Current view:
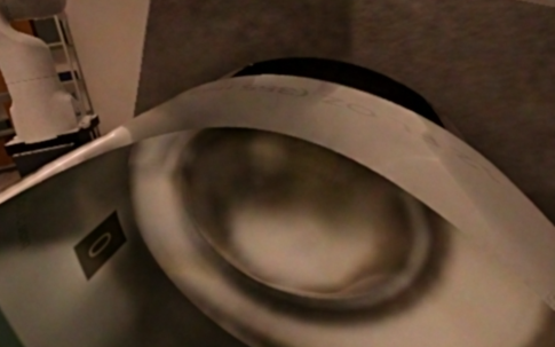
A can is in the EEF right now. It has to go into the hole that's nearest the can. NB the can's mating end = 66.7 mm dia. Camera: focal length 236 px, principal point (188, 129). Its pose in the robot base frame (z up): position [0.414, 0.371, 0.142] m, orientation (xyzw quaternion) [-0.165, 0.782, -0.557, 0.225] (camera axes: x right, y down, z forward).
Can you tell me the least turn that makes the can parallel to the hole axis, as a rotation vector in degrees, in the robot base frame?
[3, 0, 0]
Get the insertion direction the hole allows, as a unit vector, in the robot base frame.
[-0.01, -1.00, 0.00]
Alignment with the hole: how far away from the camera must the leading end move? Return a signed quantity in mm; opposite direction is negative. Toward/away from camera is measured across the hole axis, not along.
0.5
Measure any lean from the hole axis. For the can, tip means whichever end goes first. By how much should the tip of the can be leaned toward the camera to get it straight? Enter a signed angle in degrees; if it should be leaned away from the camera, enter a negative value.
-3°
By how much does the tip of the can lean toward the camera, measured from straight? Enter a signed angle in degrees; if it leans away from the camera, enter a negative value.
3°
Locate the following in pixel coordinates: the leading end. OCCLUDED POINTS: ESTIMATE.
(274, 215)
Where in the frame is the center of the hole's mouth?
(283, 195)
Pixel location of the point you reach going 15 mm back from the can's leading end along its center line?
(254, 271)
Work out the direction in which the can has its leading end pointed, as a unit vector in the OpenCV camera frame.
[0.51, -0.37, 0.77]
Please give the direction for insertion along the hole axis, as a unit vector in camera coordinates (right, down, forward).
[0.51, -0.32, 0.79]
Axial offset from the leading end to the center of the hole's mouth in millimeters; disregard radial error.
9.0 mm
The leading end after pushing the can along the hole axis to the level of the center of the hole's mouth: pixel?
(282, 193)
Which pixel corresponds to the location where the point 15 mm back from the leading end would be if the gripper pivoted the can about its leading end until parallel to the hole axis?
(254, 268)
